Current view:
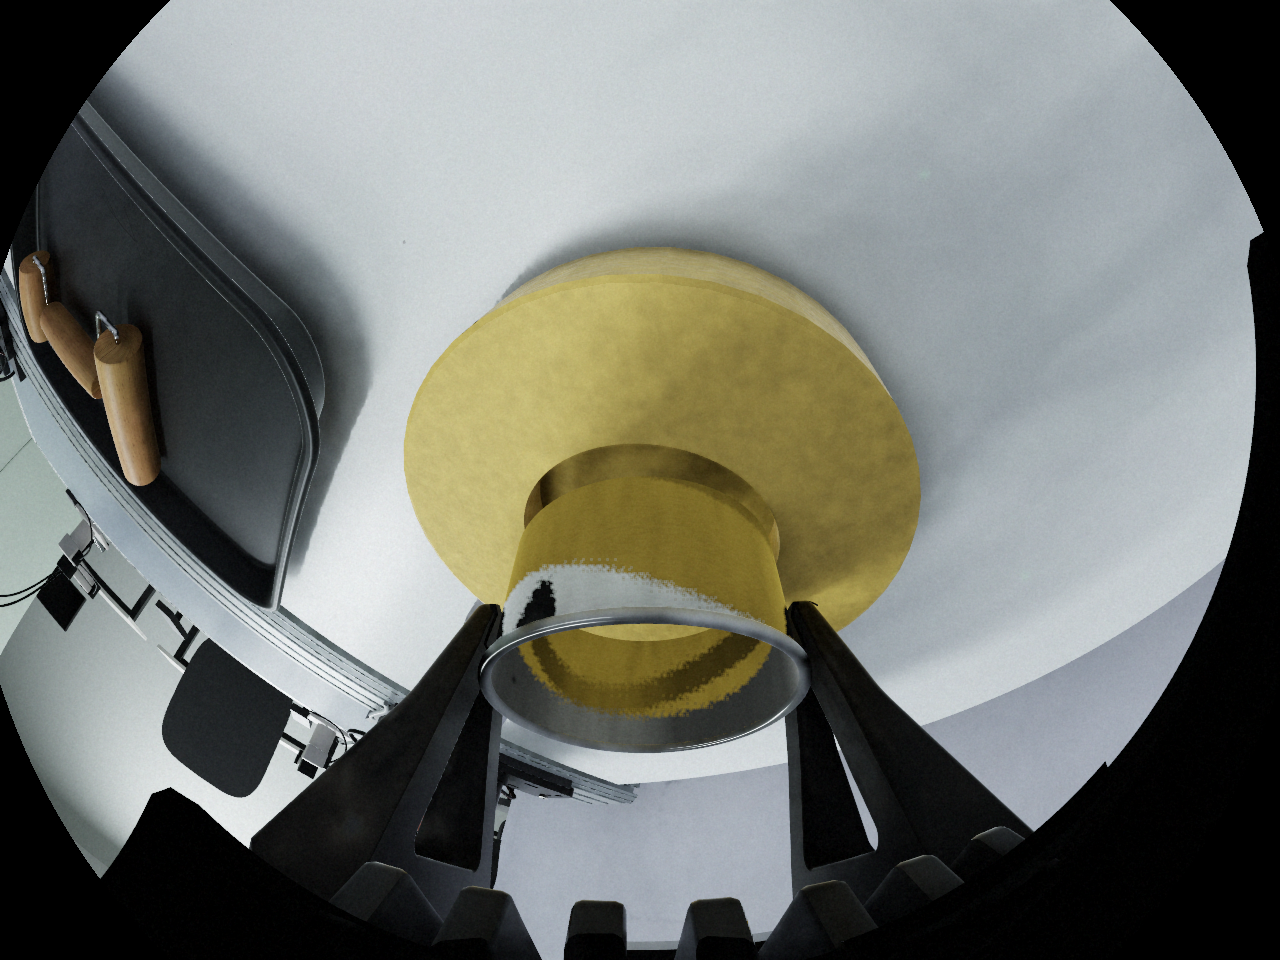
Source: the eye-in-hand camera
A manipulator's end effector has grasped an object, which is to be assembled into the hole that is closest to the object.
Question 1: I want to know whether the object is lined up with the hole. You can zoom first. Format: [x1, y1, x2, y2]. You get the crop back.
[340, 300, 860, 820]
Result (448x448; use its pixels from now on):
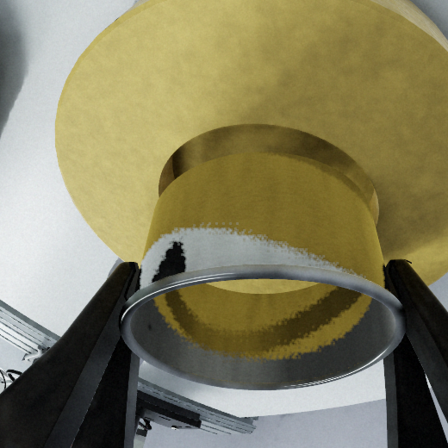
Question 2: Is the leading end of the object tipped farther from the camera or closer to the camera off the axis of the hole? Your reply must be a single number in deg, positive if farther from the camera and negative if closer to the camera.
1
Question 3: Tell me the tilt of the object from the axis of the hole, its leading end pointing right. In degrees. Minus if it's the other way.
-8
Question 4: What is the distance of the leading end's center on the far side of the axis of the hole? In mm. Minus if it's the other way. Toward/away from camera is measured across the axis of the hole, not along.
4.0
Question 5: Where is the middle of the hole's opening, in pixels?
(265, 215)
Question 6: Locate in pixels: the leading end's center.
(262, 238)
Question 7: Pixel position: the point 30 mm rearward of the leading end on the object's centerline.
(262, 329)
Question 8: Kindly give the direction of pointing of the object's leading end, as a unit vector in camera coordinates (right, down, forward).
[0.00, -0.63, 0.77]
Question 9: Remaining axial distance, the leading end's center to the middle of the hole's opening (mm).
5.4 mm
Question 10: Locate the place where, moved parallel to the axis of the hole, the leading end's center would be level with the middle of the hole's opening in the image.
(265, 224)
